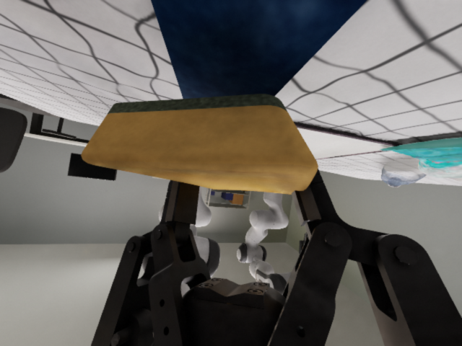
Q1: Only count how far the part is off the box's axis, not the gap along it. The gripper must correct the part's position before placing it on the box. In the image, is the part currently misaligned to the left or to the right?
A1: To the right
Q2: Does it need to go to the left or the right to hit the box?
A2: left
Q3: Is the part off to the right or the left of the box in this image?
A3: The right
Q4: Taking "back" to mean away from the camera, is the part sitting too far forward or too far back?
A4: too far back
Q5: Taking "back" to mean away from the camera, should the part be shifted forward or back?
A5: forward
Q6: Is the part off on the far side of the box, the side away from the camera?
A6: Yes
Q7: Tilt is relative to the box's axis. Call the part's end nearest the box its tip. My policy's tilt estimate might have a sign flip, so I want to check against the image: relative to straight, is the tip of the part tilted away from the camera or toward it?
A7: The tip is tilted away from the camera.
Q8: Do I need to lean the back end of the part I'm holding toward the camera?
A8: No.
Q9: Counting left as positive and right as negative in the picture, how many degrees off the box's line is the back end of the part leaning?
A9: -3°
